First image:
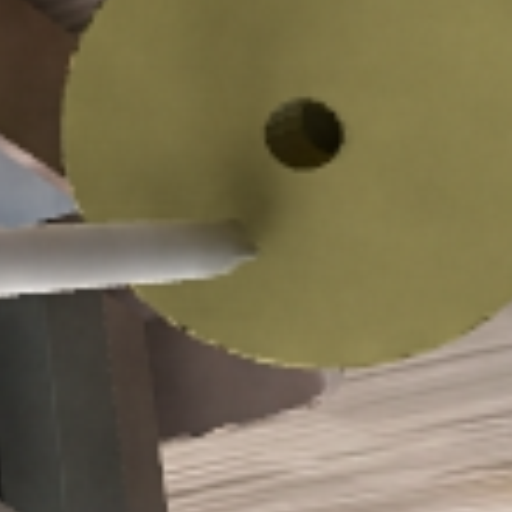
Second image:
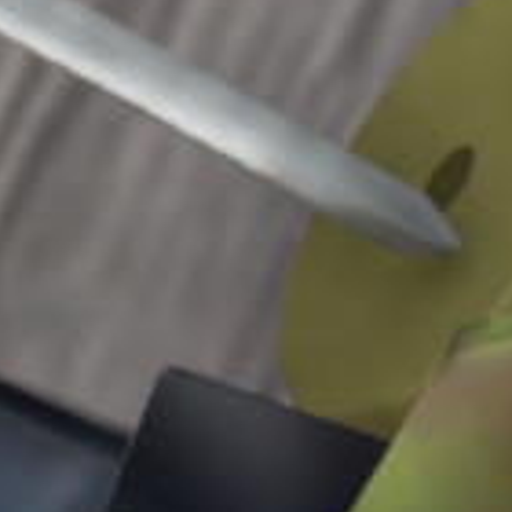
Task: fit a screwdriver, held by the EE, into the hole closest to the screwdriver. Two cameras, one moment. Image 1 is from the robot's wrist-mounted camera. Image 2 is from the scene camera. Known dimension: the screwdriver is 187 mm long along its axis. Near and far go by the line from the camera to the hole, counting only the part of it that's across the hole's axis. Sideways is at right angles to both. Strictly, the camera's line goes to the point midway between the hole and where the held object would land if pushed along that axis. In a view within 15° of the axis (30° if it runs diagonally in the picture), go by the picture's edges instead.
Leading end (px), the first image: (249, 245)
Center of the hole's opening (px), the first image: (303, 134)
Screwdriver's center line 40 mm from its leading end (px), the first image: (62, 258)
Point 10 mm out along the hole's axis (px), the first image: (271, 147)
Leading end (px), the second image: (456, 249)
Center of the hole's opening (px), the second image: (447, 181)
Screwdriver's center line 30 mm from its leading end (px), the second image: (107, 56)
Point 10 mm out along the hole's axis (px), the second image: (344, 113)
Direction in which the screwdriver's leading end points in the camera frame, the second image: [0.83, 0.48, 0.28]
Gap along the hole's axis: 0.1 cm
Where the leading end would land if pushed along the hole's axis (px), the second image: (463, 254)
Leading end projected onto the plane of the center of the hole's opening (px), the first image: (251, 244)

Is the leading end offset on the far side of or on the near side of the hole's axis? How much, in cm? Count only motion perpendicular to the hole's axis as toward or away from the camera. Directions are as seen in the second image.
Near side, 1.0 cm

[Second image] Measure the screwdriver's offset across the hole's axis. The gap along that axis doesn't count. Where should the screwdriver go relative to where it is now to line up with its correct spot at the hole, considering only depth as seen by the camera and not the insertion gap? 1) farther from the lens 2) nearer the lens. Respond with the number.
1

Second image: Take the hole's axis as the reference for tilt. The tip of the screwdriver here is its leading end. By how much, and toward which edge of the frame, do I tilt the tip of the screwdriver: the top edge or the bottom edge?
4° toward the bottom edge

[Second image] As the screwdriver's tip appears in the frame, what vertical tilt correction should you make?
Tip tilted down

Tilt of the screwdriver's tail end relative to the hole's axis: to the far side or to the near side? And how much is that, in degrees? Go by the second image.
Far side, 7 deg

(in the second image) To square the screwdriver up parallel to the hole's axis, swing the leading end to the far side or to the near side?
Far side

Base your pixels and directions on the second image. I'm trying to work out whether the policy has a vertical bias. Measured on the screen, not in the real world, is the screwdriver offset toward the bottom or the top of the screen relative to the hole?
Bottom

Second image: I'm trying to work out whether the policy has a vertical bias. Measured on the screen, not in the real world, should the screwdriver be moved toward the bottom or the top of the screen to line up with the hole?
Top
